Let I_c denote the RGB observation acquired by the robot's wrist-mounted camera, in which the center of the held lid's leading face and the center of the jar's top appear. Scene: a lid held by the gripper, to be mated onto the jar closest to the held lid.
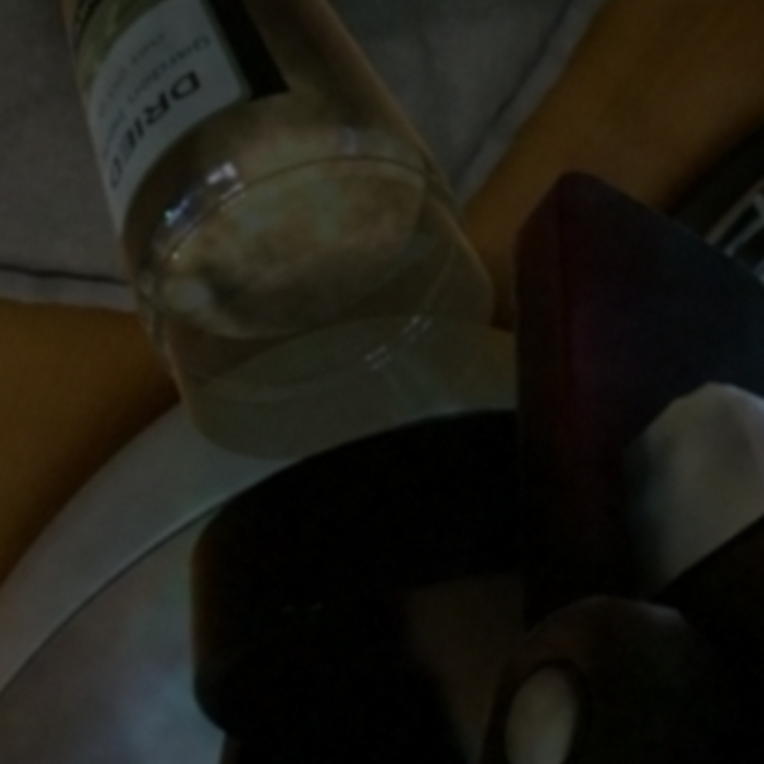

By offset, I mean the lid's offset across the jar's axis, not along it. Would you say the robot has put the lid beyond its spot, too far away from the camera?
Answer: No
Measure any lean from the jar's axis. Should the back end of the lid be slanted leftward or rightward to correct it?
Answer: It should be slanted rightward.
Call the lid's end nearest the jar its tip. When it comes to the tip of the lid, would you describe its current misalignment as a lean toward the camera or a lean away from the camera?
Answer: Away
